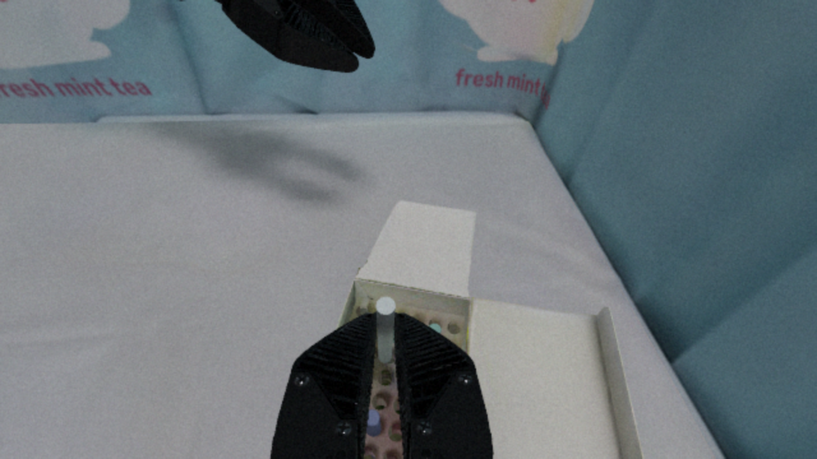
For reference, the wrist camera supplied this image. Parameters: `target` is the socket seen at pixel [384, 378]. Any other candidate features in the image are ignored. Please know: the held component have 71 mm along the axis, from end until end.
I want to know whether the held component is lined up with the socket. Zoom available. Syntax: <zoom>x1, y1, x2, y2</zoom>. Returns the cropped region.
<zoom>330, 290, 460, 420</zoom>
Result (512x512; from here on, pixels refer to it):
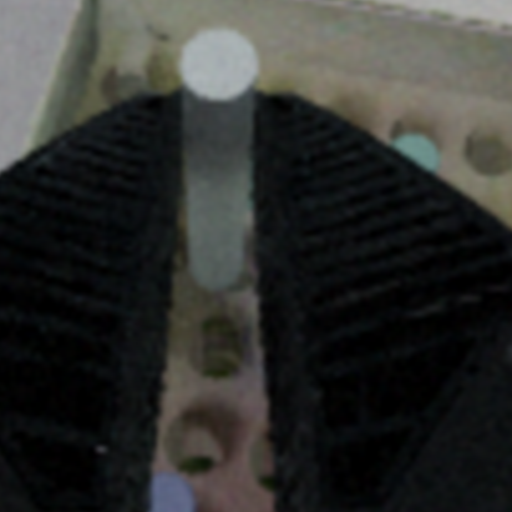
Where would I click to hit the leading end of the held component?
[216, 264]
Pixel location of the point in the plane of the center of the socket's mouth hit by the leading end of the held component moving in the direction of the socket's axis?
[216, 286]
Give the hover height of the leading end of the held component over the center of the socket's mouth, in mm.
8 mm
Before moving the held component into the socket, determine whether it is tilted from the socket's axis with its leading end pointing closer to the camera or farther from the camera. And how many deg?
Farther, 6°
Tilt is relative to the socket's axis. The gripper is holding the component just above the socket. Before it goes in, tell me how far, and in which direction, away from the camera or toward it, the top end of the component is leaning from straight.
6 degrees, toward the camera
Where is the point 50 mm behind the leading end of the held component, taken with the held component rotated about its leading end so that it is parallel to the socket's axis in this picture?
[210, 94]
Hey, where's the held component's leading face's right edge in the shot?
[242, 263]
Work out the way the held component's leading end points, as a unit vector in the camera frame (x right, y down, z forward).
[-0.06, 0.60, 0.80]
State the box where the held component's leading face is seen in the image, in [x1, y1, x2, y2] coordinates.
[189, 238, 242, 291]
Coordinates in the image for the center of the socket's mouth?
[215, 349]
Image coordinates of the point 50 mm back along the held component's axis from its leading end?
[217, 135]
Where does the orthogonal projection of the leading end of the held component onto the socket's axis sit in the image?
[214, 328]
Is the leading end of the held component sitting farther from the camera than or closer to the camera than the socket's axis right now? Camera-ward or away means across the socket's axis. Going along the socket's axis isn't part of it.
Farther
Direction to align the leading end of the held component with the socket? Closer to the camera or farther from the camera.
Closer
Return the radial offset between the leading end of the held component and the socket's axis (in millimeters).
10 mm
